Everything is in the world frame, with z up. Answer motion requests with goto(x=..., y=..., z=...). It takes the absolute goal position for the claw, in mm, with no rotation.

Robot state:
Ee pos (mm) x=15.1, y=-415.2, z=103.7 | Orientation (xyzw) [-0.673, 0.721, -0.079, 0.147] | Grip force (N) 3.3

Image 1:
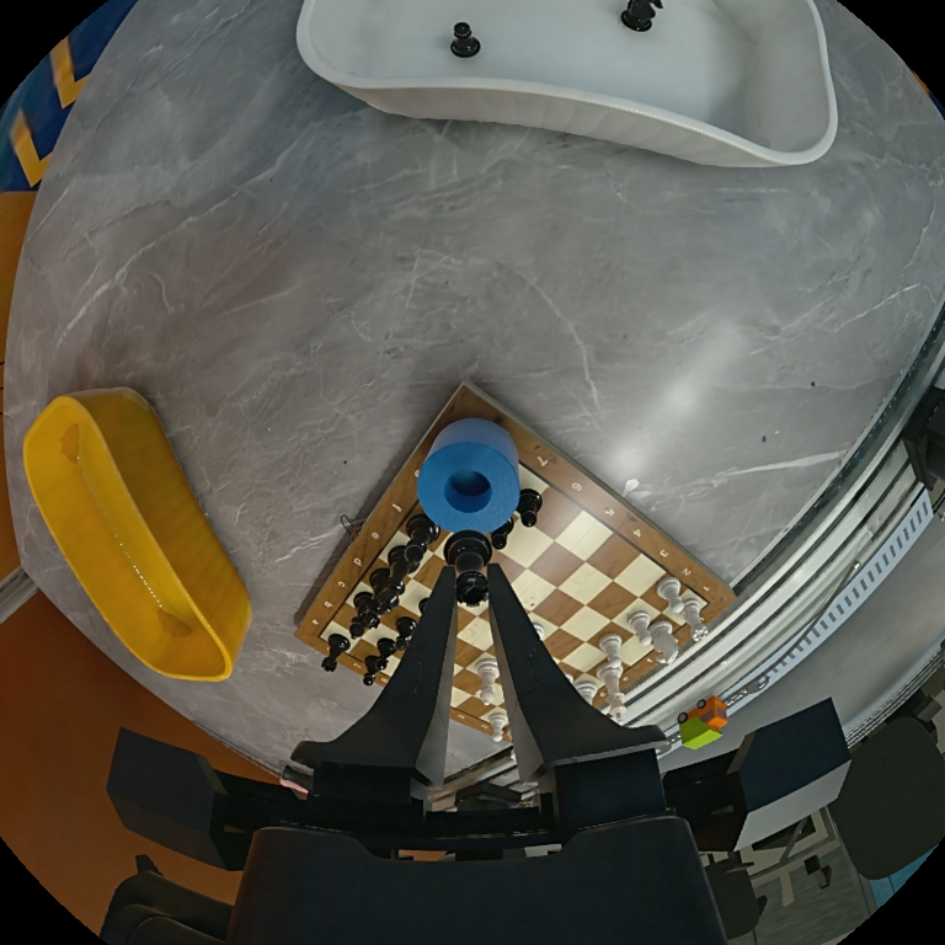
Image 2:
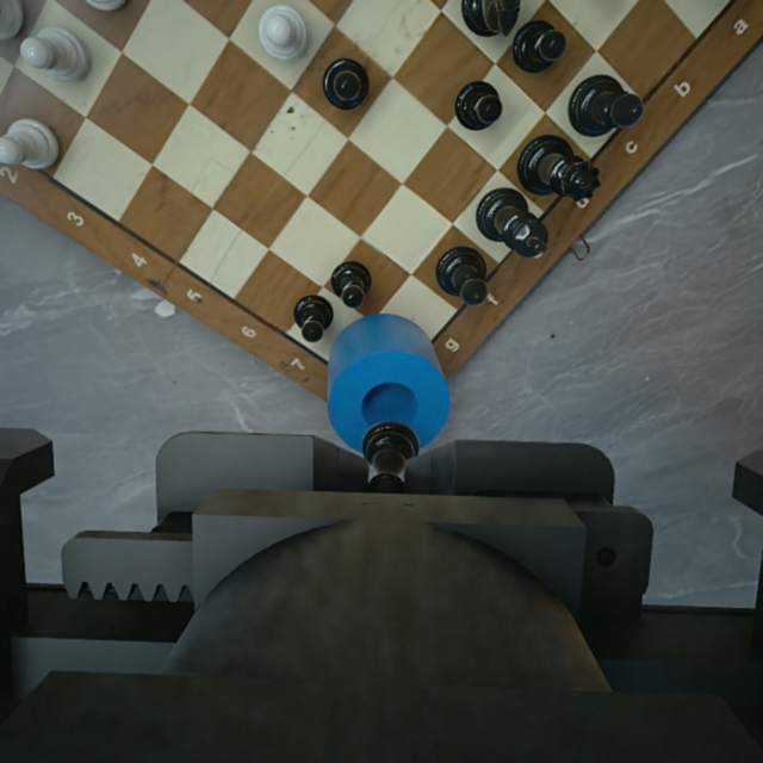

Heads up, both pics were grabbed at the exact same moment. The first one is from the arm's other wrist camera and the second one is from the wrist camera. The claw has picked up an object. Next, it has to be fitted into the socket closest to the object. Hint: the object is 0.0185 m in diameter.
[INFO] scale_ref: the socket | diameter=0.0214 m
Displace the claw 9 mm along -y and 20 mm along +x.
goto(x=35.1, y=-424.2, z=103.7)

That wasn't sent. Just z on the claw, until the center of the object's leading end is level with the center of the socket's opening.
goto(x=15.1, y=-415.2, z=68.1)
